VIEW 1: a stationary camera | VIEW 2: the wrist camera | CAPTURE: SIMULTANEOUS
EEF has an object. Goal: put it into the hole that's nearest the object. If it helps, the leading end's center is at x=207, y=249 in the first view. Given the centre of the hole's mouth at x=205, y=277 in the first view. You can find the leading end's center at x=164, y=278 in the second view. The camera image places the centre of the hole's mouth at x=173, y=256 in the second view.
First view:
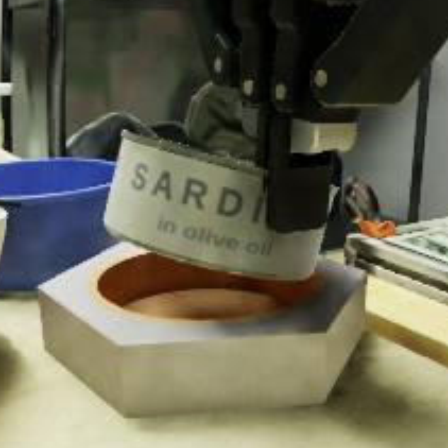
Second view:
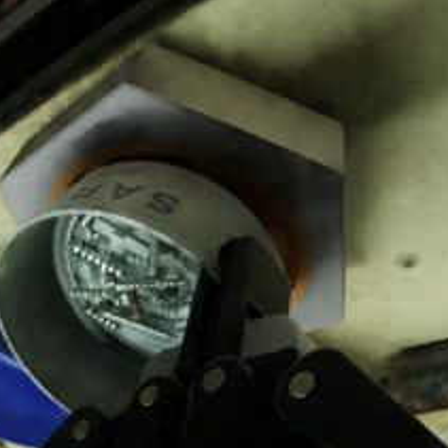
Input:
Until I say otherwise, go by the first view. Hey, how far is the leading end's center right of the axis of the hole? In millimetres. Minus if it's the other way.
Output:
+0.9
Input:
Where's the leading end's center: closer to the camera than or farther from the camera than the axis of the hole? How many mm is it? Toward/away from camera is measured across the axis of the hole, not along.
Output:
0.3 mm farther
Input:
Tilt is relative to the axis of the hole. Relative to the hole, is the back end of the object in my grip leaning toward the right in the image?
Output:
Yes
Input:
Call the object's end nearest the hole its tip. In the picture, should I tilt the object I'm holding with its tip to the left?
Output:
No
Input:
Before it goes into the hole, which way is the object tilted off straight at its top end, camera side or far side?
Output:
Far side
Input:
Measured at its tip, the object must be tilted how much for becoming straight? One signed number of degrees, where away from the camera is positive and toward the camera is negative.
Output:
+8°
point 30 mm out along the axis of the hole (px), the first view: x=205, y=199
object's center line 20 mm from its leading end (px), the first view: x=221, y=197
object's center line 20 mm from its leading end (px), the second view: x=138, y=314
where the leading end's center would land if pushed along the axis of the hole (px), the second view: x=172, y=254
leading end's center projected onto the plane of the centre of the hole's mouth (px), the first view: x=208, y=277
